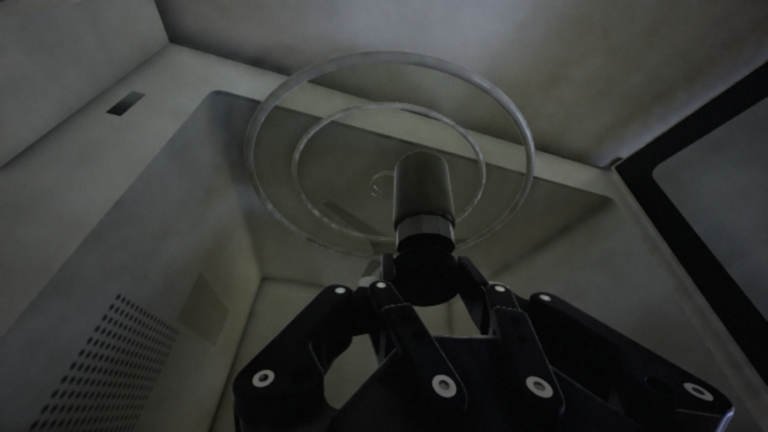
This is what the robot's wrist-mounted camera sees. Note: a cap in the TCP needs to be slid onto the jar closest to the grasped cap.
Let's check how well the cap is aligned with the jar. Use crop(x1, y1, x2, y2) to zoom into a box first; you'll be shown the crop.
crop(360, 200, 490, 330)
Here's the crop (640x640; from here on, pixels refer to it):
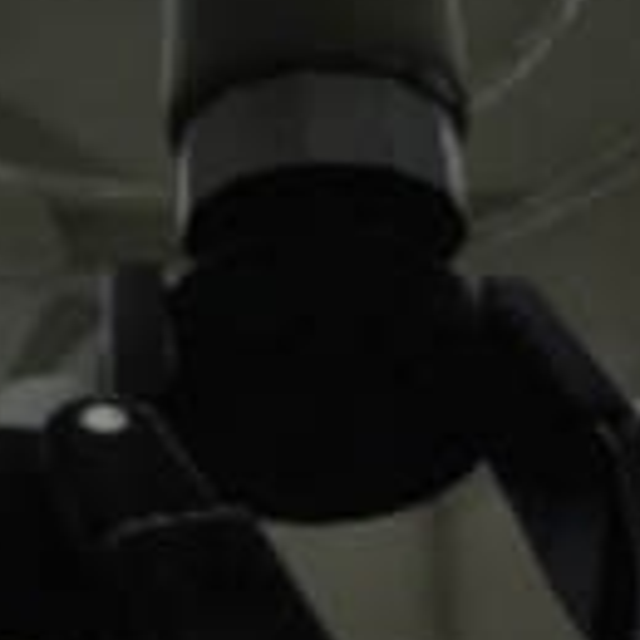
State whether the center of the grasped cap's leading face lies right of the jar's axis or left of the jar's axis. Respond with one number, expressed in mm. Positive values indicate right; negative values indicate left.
-2.0
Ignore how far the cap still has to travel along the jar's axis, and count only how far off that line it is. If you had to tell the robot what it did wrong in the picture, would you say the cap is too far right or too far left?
I'd say it's too far left.
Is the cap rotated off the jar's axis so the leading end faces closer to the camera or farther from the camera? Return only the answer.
farther
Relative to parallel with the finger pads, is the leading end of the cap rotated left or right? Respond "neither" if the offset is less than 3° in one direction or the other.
neither
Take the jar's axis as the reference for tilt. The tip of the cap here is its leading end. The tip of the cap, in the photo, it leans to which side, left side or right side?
left
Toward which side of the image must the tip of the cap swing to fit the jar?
Right
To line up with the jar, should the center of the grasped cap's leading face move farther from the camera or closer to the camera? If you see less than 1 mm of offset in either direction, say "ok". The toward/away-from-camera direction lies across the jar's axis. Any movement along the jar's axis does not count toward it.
closer
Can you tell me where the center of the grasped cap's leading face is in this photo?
[311, 328]
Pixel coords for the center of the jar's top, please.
[322, 238]
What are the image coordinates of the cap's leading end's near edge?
[302, 220]
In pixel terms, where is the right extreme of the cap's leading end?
[476, 316]
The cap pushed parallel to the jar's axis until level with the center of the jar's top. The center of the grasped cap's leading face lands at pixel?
[308, 275]
